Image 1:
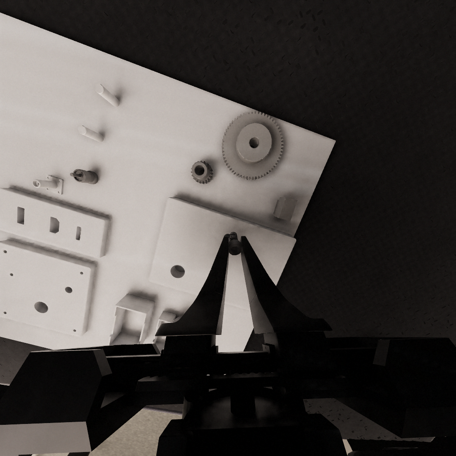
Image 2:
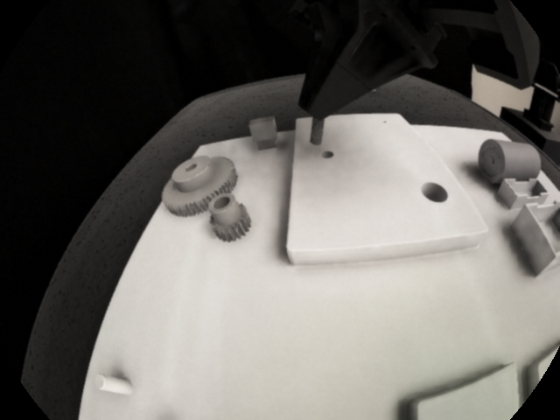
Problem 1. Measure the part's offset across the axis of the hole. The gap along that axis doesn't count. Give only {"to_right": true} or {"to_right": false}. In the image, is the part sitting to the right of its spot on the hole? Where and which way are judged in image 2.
{"to_right": false}

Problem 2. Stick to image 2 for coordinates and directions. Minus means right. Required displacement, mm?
-6.9 mm

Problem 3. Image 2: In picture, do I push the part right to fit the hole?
Yes

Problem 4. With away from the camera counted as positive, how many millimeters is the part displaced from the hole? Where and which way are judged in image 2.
3.7 mm

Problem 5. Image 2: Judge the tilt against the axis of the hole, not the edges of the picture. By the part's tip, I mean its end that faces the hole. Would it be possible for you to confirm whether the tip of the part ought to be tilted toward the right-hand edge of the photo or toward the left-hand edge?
It ought to be tilted toward the right-hand edge.

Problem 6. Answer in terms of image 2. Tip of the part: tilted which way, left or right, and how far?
12° to the left
